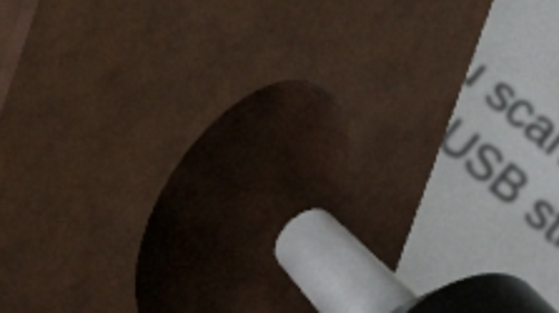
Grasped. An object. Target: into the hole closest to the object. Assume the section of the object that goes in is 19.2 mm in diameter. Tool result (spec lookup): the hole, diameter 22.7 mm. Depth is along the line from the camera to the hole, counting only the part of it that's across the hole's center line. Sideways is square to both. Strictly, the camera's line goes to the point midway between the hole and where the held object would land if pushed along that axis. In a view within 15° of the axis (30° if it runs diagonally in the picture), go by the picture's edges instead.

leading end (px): x=301, y=235
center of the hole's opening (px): x=248, y=215
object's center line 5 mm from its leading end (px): x=337, y=273
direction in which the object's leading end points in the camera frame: [-0.62, -0.44, 0.65]
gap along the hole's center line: 1 mm
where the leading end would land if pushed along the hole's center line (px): x=291, y=229
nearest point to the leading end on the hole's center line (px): x=258, y=222
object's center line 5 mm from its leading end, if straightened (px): x=347, y=264
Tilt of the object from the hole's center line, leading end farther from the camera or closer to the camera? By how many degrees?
farther, 5°
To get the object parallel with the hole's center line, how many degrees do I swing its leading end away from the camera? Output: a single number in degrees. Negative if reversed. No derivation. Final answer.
-5
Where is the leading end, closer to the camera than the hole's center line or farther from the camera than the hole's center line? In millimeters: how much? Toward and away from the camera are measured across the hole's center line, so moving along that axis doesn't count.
farther, 6 mm
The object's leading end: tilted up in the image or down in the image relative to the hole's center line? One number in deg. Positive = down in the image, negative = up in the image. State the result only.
-11
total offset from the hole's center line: 6 mm
